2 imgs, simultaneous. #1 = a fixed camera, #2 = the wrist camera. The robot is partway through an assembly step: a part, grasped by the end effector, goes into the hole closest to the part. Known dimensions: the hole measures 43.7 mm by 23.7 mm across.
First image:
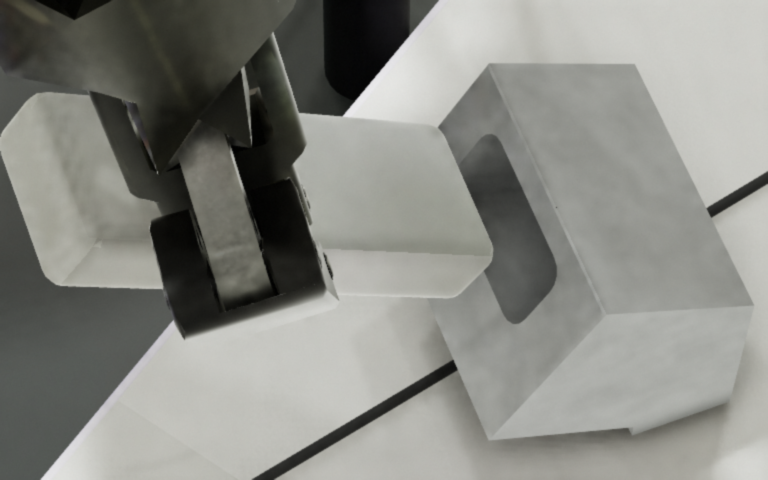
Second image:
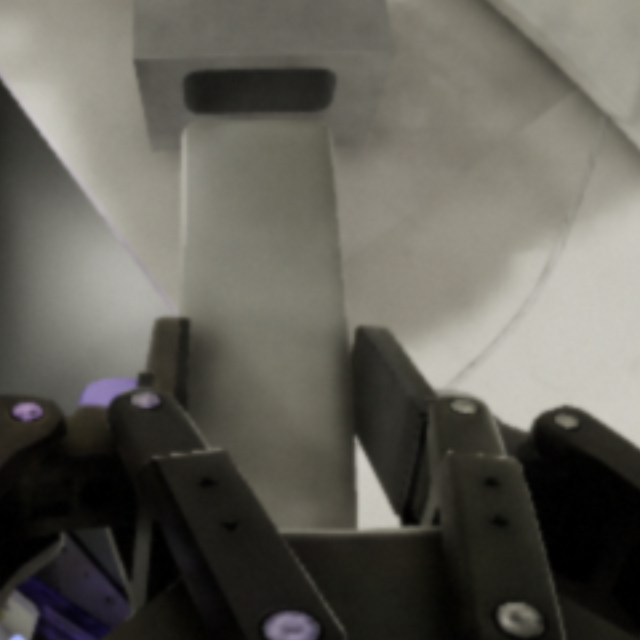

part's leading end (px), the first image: (451, 211)
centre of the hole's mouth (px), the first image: (502, 228)
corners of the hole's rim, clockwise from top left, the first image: (492, 123), (563, 277), (512, 333), (444, 182)
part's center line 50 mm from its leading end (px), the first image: (282, 201)
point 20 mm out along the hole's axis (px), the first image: (434, 231)
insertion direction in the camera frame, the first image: [0.81, -0.03, 0.59]
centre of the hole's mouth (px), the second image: (259, 91)
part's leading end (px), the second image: (255, 134)
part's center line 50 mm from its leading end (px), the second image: (262, 305)
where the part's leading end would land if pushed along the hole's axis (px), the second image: (252, 83)
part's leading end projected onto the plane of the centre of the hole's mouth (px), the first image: (508, 209)
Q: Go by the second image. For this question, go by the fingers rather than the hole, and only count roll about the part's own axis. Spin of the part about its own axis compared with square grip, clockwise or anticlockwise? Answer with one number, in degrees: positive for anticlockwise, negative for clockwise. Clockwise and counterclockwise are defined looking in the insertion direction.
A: 6.9
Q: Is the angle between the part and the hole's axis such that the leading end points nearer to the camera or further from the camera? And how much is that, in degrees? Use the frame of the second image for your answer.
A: further, 6.1°
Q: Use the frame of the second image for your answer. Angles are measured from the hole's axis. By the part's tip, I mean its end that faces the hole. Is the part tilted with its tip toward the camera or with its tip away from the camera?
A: It's tilted 6.1° with its tip away from the camera.
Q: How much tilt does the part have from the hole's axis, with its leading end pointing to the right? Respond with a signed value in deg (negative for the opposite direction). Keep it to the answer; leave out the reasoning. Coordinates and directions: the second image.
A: 0.2
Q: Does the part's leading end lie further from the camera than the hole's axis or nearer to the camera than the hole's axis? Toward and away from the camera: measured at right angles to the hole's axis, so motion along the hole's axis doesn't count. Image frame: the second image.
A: nearer
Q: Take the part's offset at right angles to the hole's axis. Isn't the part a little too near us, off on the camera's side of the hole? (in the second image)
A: Yes
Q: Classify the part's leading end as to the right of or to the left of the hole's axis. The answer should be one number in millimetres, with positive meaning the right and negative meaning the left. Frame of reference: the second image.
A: -1.9
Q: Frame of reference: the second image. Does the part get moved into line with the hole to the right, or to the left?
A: right
